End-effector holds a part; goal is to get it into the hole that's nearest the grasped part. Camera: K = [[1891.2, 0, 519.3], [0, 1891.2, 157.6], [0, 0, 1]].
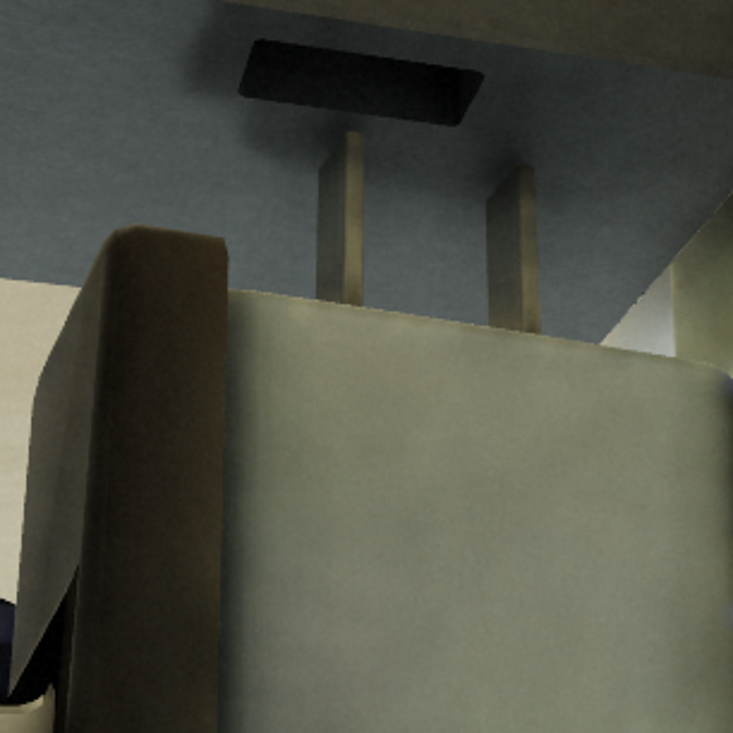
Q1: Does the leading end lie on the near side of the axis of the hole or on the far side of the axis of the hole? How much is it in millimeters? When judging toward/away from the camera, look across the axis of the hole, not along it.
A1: 9.1 mm to the far side
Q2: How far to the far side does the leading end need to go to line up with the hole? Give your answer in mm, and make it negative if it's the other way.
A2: -9.1
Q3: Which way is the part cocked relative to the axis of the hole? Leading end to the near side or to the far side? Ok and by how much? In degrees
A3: 0.2 deg to the near side
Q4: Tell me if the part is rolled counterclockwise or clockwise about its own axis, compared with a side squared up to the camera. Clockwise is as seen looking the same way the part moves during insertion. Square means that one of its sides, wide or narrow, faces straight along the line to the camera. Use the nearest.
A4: Clockwise
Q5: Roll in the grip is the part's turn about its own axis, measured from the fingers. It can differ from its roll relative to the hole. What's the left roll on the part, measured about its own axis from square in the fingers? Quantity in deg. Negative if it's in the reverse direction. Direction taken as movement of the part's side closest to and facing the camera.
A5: -1.8
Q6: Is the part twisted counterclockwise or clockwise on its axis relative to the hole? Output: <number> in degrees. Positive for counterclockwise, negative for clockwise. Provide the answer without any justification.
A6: -7.7
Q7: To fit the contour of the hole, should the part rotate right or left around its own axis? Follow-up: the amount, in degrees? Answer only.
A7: 7.7 deg left
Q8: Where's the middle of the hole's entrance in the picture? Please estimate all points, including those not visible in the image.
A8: [360, 84]
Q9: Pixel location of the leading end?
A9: [426, 165]
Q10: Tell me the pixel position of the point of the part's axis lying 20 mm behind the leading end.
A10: [428, 440]
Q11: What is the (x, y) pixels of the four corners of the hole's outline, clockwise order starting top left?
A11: [255, 38], [488, 72], [457, 127], [234, 96]
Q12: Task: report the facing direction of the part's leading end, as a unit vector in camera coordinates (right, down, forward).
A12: [-0.03, -0.88, 0.48]
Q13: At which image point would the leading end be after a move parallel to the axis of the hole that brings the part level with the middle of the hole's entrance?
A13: [427, 153]
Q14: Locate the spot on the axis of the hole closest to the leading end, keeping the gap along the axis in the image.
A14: [360, 97]
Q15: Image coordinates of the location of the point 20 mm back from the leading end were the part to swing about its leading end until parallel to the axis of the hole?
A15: [424, 440]
